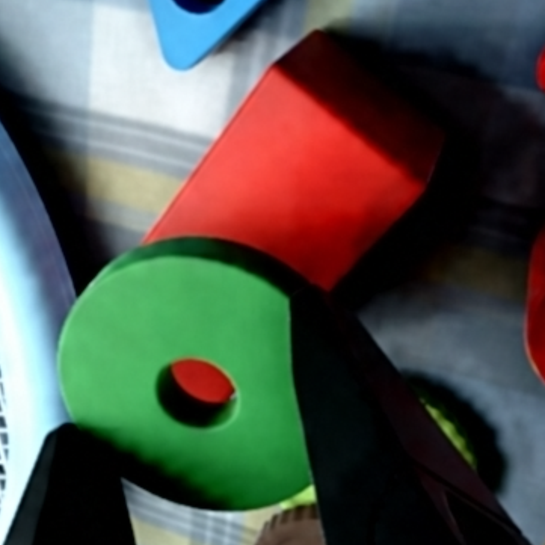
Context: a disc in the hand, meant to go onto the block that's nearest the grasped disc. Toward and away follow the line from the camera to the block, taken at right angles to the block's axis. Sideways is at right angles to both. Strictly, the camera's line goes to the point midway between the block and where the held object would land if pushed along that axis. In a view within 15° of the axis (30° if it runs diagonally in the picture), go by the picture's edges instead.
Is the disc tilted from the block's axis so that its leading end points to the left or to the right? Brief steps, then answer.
Leading end at (210, 367)
10 mm back along its center line: (192, 403)
If it were straight, that would be at (187, 401)
The difference has a component of 4.5 px to the right
At about 6.98 px/mm, that's 4.5 / 6.98 = 0.6 mm
Its back end leans asin(0.6 / 10) = 3° that way, so its leading end points to the left
=> Left
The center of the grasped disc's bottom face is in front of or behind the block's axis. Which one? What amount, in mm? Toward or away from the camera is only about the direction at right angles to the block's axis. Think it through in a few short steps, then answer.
Leading end at (210, 367), block at (237, 262)
Gap along the axis ≈ 18.3 mm
Pushed straight on, it lands at (245, 314)
Its miss has a component of 38.4 px away from the viewer
Scale that way ≈ 5.19 px/mm
Offset = 38.4 / 5.19 = 7.4 mm
=> Behind, 7.4 mm
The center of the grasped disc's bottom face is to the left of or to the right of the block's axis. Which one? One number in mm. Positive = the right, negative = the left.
6.1
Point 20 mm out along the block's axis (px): (196, 316)
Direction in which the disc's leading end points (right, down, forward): [0.29, -0.49, 0.82]
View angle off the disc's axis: 35°
